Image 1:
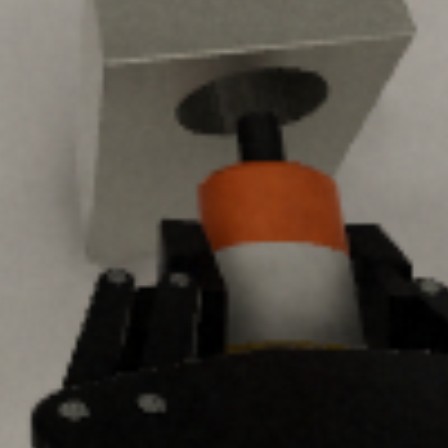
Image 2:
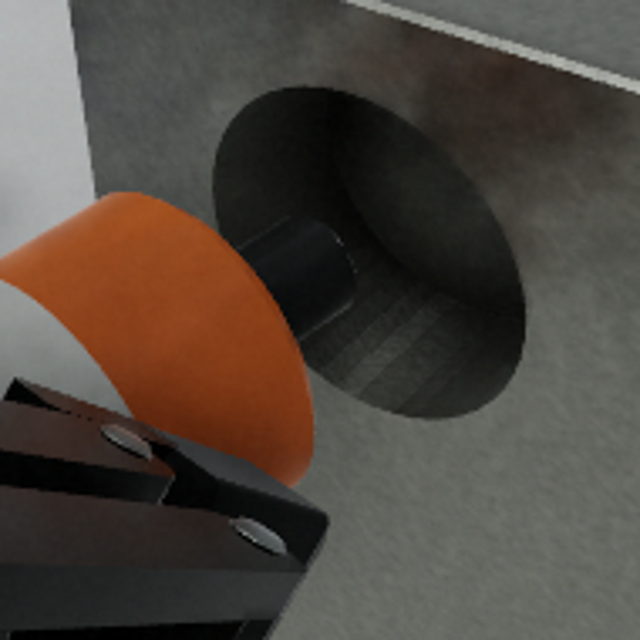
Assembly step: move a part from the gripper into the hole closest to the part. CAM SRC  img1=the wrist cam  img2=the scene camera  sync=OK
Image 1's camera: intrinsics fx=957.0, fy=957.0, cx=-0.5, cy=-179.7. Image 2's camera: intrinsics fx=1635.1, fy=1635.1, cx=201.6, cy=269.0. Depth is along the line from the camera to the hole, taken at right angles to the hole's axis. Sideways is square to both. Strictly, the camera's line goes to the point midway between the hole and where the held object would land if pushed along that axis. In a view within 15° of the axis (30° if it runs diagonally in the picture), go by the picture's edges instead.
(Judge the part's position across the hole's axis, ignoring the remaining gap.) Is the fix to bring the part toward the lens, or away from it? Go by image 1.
Away from the lens, 2.7 mm.
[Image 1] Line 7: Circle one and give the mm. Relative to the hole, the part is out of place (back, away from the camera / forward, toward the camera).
Forward, toward the camera, 2.7 mm
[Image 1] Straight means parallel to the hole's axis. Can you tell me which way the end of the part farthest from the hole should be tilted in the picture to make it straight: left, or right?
Right
